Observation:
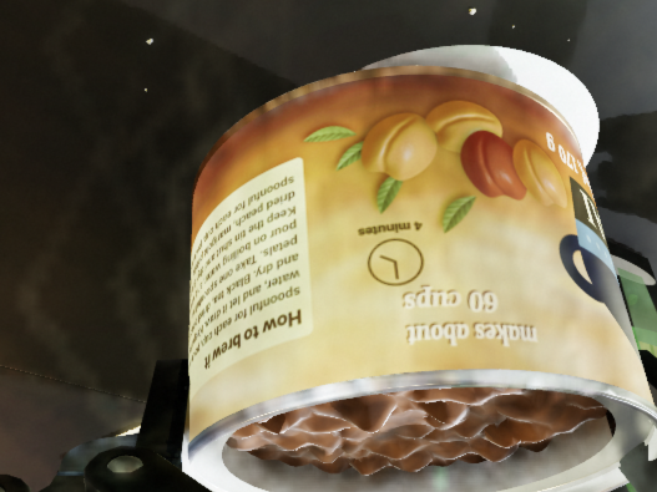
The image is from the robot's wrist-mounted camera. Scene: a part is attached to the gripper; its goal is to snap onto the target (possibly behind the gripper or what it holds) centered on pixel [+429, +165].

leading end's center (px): (382, 204)
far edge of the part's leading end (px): (400, 293)
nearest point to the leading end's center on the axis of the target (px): (434, 192)
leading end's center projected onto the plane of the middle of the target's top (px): (378, 177)
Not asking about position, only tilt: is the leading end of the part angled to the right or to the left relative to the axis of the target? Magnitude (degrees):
0°
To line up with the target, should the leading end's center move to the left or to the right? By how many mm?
12 mm right
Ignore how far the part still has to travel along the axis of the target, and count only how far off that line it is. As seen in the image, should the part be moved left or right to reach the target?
Right
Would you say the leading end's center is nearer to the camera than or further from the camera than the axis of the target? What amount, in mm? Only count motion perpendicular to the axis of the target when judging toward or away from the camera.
1 mm further
